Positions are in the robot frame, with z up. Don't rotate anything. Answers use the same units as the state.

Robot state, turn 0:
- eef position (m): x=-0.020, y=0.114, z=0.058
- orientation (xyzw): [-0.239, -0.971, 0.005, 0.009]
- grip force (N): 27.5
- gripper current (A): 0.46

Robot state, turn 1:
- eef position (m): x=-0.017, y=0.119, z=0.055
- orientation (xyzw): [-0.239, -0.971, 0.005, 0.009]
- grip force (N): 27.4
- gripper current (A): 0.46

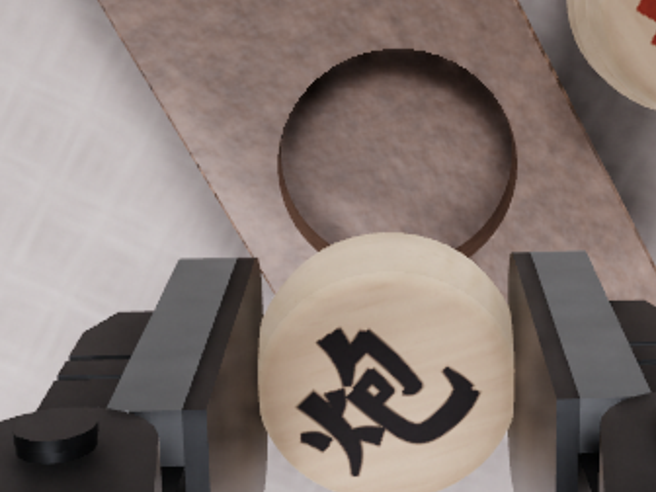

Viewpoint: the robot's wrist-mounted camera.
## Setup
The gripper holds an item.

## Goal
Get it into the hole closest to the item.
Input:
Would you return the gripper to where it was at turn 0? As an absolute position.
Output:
x=-0.020, y=0.114, z=0.058
